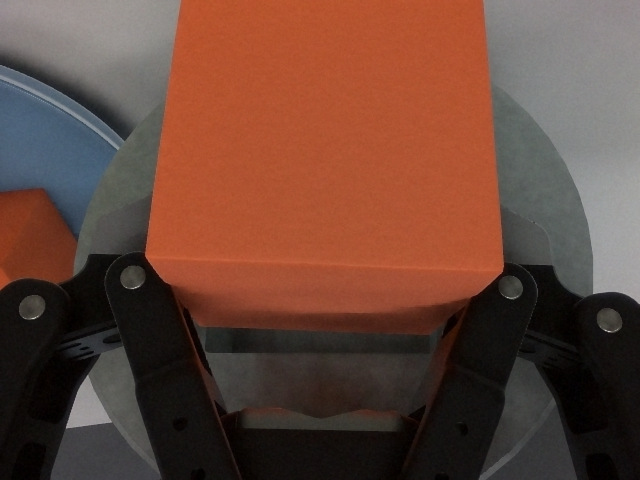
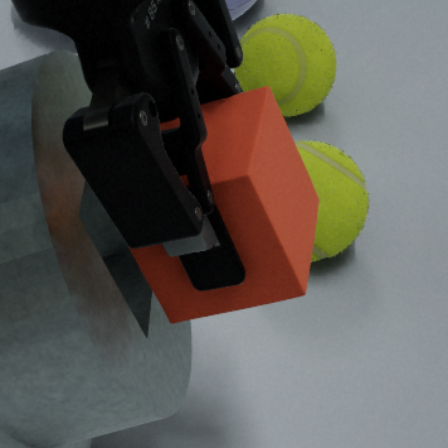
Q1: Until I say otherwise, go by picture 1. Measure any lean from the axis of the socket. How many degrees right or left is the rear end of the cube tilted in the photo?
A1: 8° right.
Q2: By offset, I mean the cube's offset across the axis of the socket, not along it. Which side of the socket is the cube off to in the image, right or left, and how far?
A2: Right, 1 mm
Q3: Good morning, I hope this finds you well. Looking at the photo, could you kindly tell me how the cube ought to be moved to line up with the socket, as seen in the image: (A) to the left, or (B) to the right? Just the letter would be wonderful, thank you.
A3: A
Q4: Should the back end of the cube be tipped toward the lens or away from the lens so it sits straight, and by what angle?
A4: Away from the lens, 3°
